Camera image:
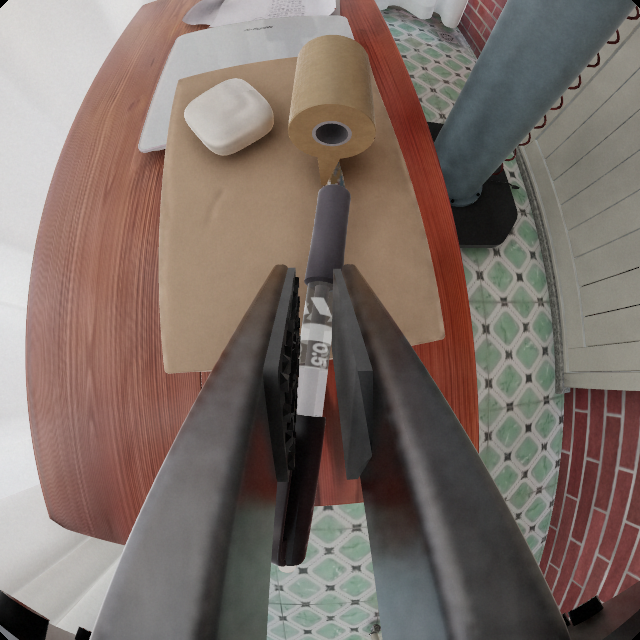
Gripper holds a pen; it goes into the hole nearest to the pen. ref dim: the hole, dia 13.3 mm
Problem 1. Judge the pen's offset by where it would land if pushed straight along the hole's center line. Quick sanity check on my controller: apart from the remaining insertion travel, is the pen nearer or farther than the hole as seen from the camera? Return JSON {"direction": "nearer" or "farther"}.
{"direction": "farther"}
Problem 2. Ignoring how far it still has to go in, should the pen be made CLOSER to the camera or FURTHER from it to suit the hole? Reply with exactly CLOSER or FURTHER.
CLOSER
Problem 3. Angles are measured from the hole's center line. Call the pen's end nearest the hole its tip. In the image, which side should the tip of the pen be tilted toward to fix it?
Left
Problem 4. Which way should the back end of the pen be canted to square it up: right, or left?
It should be canted right.
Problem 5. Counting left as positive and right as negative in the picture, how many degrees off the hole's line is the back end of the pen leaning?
5°
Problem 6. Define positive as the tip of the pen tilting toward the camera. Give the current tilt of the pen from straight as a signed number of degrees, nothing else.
-7
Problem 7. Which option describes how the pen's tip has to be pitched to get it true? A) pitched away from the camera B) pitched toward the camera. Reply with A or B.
B
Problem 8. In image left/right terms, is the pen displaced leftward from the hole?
No
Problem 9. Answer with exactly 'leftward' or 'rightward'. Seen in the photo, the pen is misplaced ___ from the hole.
rightward
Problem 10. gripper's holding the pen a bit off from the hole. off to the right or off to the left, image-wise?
to the right
